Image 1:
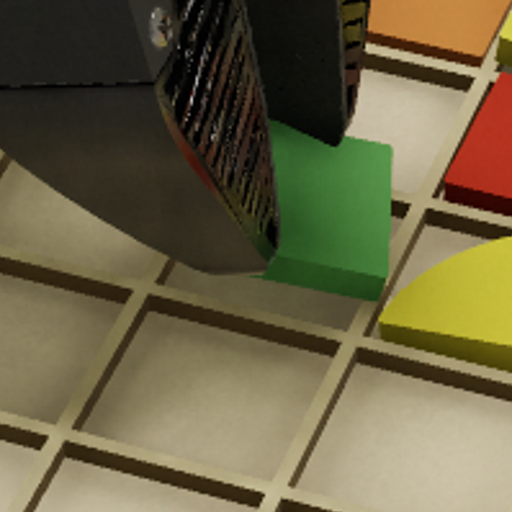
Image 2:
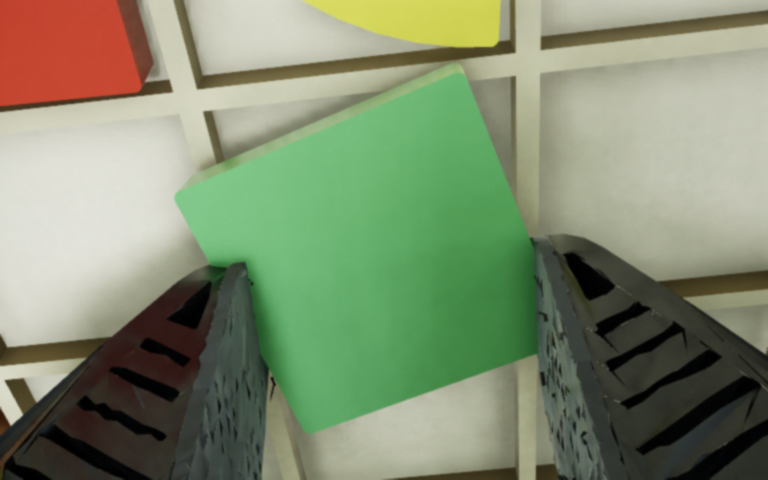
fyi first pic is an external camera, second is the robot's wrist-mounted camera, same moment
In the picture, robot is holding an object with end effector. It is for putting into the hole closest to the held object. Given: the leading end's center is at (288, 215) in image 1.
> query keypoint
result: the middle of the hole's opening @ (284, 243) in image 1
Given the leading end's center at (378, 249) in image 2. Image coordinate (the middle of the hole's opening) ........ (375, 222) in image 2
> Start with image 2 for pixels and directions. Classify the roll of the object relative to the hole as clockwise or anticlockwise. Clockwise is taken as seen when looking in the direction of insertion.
Anticlockwise
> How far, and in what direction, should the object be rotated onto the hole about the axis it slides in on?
17 degrees clockwise
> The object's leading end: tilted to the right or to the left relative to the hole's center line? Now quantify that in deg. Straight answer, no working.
3° right
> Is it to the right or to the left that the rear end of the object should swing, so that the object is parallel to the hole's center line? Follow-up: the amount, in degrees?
3° right
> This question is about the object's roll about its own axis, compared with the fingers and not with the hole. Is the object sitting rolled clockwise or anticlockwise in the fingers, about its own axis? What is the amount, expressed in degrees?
18° anticlockwise
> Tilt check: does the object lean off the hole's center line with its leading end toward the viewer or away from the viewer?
Away
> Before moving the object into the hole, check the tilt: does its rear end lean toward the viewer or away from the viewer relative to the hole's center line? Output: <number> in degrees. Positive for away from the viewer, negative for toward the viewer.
-13
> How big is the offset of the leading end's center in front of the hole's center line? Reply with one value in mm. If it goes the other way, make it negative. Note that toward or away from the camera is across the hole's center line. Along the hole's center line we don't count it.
0.6
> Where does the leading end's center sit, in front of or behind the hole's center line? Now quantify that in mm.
0.6 mm in front
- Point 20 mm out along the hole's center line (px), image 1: (286, 130)
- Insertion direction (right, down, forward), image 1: [0.00, 0.76, 0.65]
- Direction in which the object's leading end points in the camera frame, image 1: [-0.23, 0.70, 0.67]
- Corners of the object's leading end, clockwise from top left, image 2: (186, 177), (459, 60), (560, 316), (312, 406)
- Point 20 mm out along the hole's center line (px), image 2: (379, 364)
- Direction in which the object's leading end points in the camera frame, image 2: [0.02, -0.37, 0.93]
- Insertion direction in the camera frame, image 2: [-0.03, -0.57, 0.82]
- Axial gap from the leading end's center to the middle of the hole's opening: 5.4 mm
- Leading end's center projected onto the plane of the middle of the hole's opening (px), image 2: (377, 217)
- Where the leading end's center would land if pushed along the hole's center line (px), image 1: (287, 245)
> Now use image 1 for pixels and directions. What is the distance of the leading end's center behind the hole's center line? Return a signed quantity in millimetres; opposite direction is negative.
-0.5
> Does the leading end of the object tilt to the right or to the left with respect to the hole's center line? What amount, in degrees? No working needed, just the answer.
13° left
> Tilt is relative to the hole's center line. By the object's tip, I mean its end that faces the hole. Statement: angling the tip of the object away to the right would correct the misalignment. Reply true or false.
true
